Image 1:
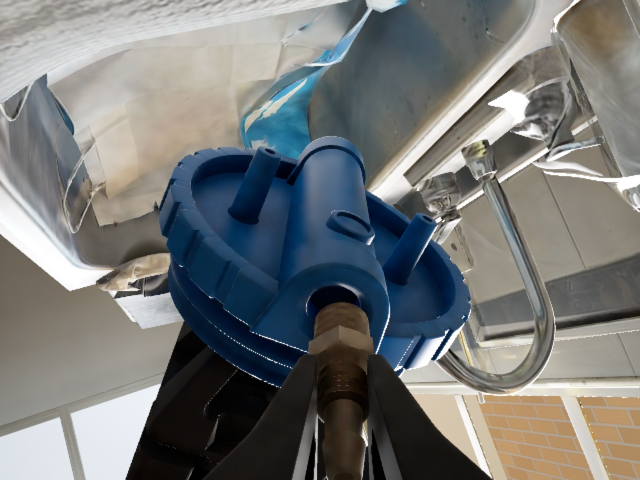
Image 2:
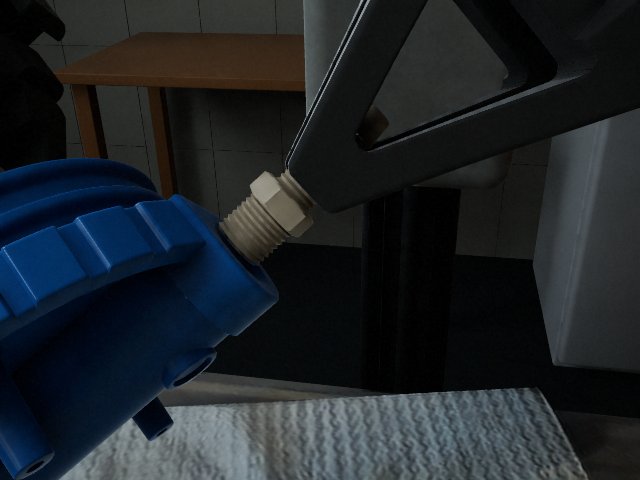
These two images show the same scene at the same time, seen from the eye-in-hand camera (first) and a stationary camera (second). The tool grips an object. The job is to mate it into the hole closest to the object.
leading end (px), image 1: (341, 322)
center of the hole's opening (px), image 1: (333, 313)
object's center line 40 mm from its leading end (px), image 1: (344, 458)
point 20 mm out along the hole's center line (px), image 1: (334, 367)
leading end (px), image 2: (237, 245)
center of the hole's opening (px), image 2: (241, 253)
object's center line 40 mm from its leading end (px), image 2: (366, 127)
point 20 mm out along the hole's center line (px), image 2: (306, 197)
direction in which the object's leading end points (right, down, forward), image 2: [-0.74, 0.67, 0.04]
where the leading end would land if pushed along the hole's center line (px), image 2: (234, 248)
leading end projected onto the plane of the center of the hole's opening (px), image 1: (341, 320)

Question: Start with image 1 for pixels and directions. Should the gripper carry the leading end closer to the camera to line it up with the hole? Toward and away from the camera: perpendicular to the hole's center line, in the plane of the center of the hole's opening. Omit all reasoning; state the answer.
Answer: yes

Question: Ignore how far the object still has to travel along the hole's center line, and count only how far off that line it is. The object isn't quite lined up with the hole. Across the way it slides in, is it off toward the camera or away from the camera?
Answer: away

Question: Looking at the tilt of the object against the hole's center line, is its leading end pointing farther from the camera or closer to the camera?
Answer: closer

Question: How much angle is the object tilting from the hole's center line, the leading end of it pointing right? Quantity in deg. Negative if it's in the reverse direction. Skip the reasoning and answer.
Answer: 1

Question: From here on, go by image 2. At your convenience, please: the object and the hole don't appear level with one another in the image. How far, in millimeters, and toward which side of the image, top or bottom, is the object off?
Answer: Toward the top, 2.0 mm

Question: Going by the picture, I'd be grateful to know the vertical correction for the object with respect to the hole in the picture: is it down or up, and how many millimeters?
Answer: Down, 2.0 mm
